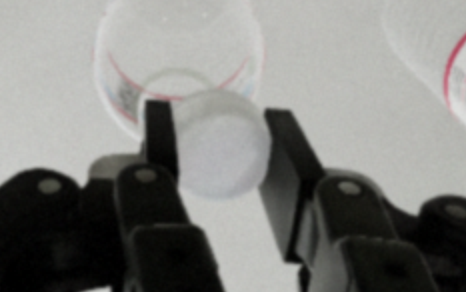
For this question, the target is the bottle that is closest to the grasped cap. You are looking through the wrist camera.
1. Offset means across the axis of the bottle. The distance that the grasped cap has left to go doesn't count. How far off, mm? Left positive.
-10.1 mm

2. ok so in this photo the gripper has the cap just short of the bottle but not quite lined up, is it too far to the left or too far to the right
too far to the right

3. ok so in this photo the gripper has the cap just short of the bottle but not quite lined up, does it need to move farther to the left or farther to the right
farther to the left

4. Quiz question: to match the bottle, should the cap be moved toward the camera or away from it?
Away from it

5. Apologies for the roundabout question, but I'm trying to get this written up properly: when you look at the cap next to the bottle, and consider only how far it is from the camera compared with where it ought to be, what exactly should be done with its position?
Move it farther from the camera

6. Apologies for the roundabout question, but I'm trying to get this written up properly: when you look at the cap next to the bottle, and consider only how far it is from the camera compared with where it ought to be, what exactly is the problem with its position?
It's too close to the camera
